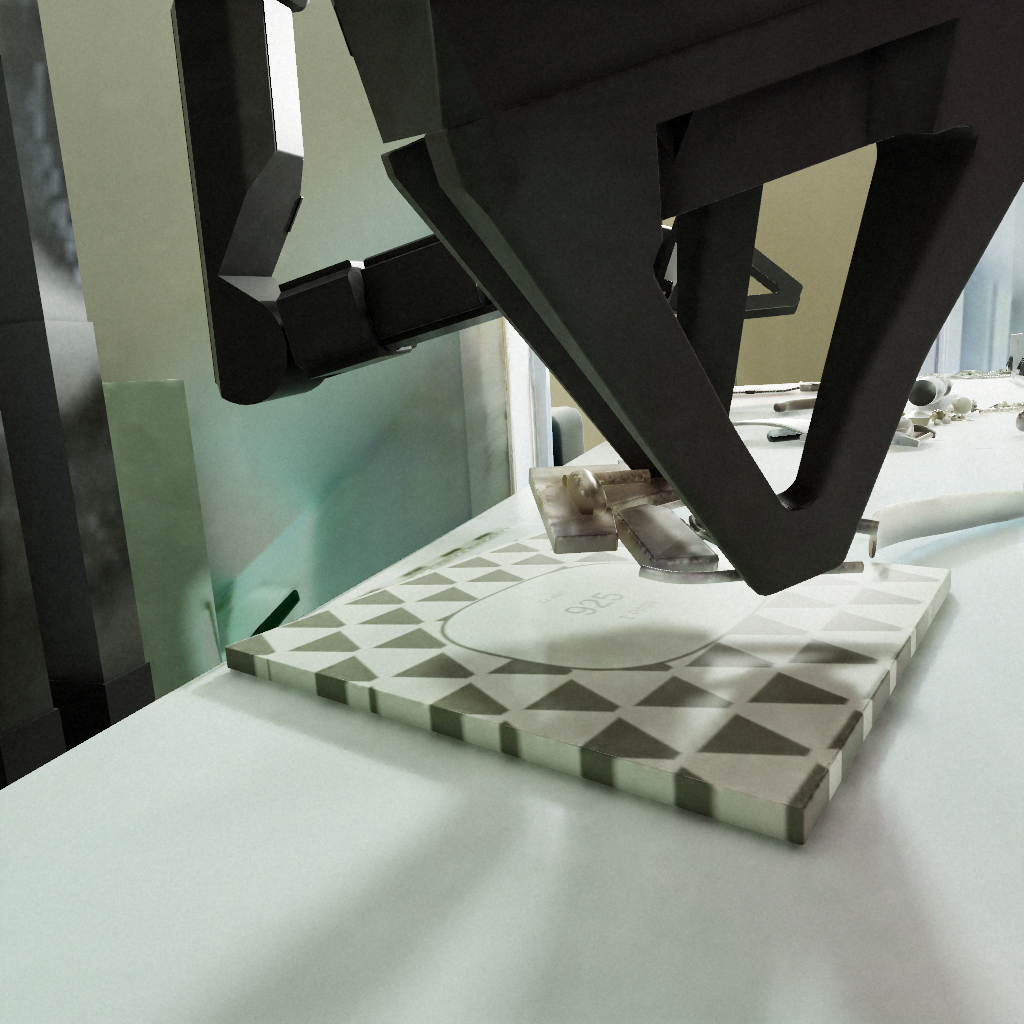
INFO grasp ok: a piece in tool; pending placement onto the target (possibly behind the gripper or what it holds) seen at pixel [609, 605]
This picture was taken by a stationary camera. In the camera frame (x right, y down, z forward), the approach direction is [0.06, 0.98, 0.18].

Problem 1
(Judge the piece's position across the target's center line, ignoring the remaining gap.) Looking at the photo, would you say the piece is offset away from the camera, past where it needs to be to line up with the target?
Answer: Yes
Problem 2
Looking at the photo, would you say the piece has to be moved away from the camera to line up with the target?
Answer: No
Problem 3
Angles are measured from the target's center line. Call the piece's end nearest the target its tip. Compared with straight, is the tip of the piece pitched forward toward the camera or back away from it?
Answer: The tip is pitched back away from the camera.
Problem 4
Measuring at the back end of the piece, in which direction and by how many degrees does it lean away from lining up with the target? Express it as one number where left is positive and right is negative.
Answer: -7°
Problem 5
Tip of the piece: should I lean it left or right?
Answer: Right.
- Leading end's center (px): (672, 523)
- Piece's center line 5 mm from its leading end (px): (675, 497)
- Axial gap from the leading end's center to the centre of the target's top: 12.9 mm
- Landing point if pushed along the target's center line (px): (674, 593)
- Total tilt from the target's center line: 14 degrees
